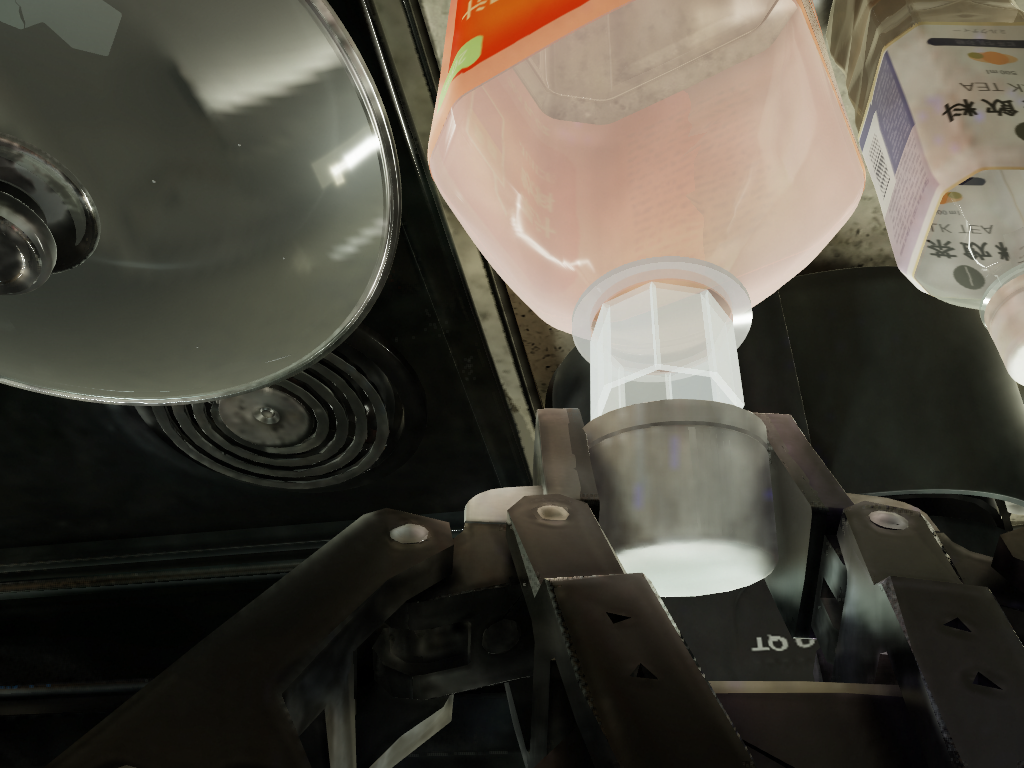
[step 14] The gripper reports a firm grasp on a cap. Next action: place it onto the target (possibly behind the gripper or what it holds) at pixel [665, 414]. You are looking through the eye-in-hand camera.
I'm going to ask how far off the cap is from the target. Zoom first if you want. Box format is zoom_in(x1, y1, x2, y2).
zoom_in(530, 260, 850, 580)
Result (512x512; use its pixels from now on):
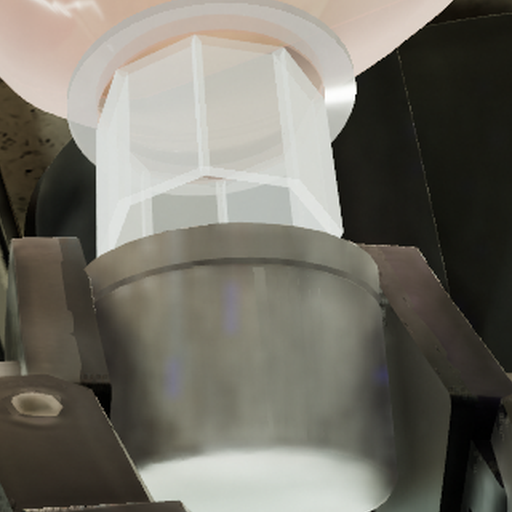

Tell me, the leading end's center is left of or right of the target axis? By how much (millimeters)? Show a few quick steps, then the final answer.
Leading end at (222, 285), target at (216, 247)
Gap along the axis ≈ 6.7 mm
Pushed straight on, it lands at (218, 235)
Its miss has a component of 2.6 px right
Scale that way ≈ 9.3 px/mm
Offset = 2.6 / 9.3 = 0.3 mm
=> Right, 0.3 mm

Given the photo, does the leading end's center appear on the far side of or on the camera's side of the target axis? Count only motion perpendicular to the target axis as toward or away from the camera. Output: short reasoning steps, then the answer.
Leading end at (222, 285), target at (216, 247)
Gap along the axis ≈ 6.7 mm
Pushed straight on, it lands at (218, 235)
Its miss has a component of 11.3 px towards the camera
Scale that way ≈ 5.8 px/mm
Offset = 11.3 / 5.8 = 1.9 mm
=> Camera's side

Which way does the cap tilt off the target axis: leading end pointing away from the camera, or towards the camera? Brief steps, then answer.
If it were straight, the cap would be seen about 53° from end-on
It's seen about 65° from end-on
Its back end leans 65 - 53 = 12° away from the camera, so its leading end points towards the camera
=> Towards
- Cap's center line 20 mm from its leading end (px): (238, 467)
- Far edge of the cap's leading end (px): (227, 343)
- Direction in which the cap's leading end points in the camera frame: [0.00, -0.88, 0.48]
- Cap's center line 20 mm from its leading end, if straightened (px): (235, 448)
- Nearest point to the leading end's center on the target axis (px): (220, 296)
